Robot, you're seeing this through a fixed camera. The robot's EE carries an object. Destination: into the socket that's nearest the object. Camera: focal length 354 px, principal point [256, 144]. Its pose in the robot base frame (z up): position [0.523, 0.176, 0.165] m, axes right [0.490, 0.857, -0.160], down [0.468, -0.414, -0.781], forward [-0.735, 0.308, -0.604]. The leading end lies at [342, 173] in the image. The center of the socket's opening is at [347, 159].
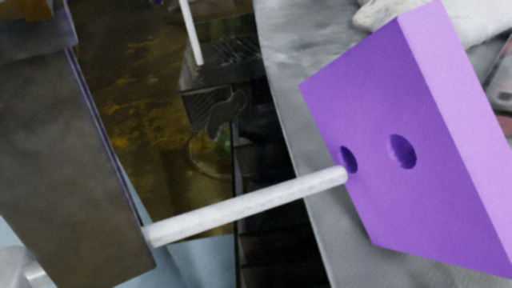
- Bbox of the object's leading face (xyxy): [336, 164, 349, 182]
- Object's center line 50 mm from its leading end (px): [249, 202]
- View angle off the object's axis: 56 degrees
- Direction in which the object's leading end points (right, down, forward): [0.90, -0.22, 0.38]
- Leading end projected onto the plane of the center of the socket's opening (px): [352, 168]
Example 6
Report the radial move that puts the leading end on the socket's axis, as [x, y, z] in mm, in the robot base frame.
[-3.8, 0.0, 2.9]
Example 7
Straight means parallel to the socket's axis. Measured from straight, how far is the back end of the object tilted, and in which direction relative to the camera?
7°, toward the camera
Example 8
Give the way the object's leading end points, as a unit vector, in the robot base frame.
[0.06, 0.98, -0.20]
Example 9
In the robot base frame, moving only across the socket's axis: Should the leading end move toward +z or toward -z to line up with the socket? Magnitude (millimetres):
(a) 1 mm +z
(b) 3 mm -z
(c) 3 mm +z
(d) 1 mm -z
c
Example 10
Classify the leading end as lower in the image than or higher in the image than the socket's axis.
Lower
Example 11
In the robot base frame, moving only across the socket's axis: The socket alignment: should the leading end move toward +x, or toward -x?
-x
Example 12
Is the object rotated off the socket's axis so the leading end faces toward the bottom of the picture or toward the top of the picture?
Down
